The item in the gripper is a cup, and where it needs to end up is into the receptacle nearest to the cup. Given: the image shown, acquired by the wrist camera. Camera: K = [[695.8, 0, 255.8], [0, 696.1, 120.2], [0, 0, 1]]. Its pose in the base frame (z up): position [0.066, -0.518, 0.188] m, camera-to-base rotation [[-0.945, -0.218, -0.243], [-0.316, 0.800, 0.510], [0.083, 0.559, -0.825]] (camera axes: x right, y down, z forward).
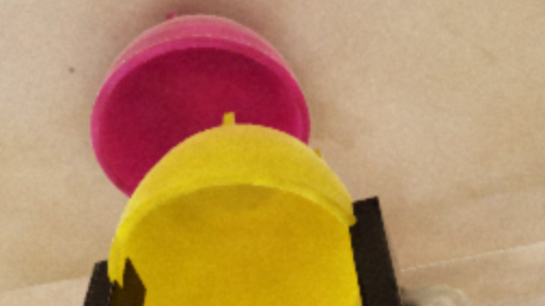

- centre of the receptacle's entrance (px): (201, 137)
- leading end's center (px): (242, 181)
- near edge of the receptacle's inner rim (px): (193, 47)
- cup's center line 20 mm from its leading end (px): (241, 234)
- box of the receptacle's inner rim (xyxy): [99, 47, 301, 213]
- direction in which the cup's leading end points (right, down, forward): [0.00, -0.56, 0.83]
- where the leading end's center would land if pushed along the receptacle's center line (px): (240, 158)
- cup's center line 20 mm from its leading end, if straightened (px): (248, 234)
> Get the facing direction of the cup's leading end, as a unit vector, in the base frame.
[-0.08, -0.02, -1.00]
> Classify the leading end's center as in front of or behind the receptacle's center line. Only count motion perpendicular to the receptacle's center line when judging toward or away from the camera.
behind
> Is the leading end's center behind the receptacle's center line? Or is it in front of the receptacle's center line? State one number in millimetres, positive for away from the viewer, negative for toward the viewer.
+8
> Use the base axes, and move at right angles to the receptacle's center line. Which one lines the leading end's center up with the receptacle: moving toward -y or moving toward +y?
-y
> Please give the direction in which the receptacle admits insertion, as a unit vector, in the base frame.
[0.00, 0.00, -1.00]
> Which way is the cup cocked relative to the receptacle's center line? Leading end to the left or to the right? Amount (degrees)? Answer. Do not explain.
5° right
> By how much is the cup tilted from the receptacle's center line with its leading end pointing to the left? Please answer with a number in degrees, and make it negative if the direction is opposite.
-5
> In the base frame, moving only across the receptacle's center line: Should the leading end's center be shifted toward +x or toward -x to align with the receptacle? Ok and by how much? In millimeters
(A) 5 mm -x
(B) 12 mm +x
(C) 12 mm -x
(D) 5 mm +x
B
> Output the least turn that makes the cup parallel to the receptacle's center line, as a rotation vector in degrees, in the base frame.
[1, -4, 0]
